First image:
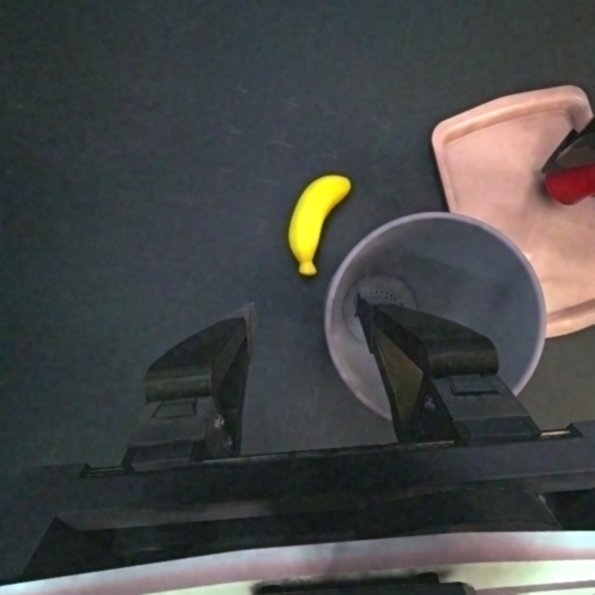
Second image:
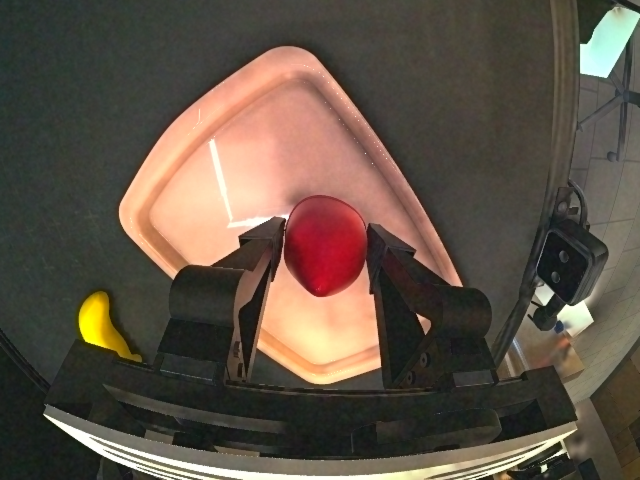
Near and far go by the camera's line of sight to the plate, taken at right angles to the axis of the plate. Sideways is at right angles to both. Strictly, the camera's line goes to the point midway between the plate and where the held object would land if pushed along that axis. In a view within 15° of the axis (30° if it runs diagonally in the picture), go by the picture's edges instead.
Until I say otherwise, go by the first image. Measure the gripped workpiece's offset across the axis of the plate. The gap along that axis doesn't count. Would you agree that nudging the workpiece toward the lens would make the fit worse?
No

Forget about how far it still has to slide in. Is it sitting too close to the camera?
No

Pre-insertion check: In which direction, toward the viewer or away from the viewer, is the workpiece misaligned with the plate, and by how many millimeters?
Away from the viewer, 26 mm

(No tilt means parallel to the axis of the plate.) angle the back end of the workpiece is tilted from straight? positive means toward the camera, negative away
-4.8°

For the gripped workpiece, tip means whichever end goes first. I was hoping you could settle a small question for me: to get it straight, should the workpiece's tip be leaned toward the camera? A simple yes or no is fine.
No

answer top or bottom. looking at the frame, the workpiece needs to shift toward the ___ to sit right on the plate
bottom

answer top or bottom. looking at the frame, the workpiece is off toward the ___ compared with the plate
top

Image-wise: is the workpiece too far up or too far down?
Too far up

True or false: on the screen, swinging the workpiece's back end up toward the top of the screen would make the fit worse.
True
